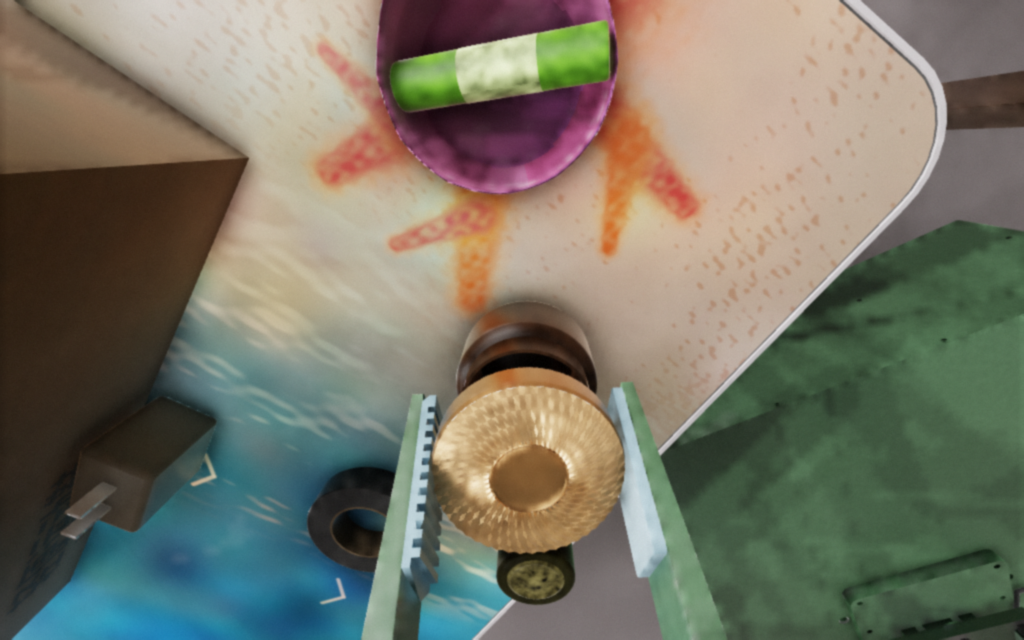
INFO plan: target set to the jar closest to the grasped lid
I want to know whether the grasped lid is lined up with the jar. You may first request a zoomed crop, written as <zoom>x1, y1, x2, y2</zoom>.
<zoom>390, 260, 710, 580</zoom>
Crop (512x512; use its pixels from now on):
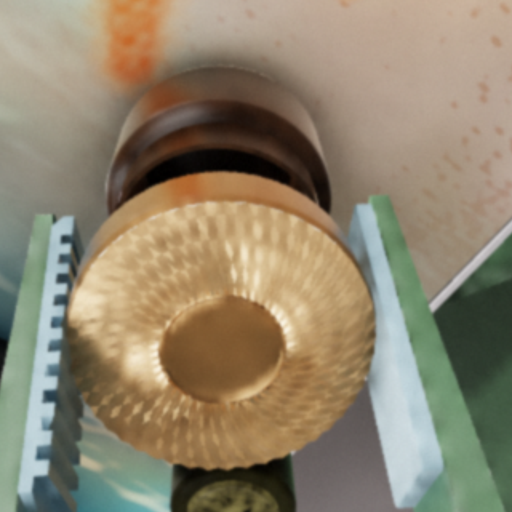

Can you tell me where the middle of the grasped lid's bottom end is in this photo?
(218, 304)

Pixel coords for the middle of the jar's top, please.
(217, 236)

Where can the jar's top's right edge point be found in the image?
(324, 238)

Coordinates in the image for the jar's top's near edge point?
(218, 142)

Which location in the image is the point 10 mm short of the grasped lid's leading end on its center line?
(221, 337)

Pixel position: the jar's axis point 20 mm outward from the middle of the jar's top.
(216, 297)

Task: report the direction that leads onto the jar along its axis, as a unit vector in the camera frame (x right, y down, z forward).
[0.04, -0.39, 0.92]

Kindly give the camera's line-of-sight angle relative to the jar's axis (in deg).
34.9°

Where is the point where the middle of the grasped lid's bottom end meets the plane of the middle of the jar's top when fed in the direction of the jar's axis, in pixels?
(218, 236)

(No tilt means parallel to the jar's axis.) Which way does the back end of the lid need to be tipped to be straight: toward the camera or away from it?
The back end needs to be tipped away from the camera.

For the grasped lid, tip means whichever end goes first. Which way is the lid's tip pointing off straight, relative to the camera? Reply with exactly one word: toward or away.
away

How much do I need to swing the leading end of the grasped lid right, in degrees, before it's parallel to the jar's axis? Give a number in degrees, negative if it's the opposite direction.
3.4

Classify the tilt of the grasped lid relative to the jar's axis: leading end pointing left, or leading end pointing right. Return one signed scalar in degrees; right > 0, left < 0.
-3.4

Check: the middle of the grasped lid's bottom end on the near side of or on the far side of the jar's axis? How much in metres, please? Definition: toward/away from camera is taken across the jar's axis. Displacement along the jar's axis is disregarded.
Near side, 0.0001 m

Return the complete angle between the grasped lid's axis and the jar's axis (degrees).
7.8°
